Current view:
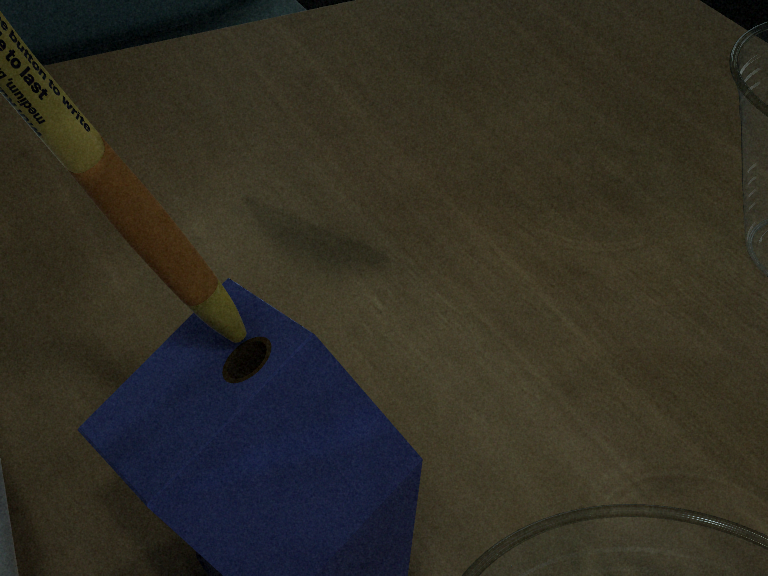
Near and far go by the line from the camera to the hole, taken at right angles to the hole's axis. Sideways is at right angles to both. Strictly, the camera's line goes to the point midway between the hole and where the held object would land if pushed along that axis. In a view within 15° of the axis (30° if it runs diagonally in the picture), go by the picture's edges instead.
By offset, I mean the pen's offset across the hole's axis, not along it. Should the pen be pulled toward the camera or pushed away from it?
pulled
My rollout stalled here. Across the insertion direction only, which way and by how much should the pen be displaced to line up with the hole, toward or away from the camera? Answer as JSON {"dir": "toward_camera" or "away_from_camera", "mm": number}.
{"dir": "toward_camera", "mm": 6.0}
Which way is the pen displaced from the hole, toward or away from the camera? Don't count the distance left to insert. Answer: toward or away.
away
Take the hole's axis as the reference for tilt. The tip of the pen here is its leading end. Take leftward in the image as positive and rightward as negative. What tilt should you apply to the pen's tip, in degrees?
-2°
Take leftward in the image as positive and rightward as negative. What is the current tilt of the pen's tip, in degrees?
2°
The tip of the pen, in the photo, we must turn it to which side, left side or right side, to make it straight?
right
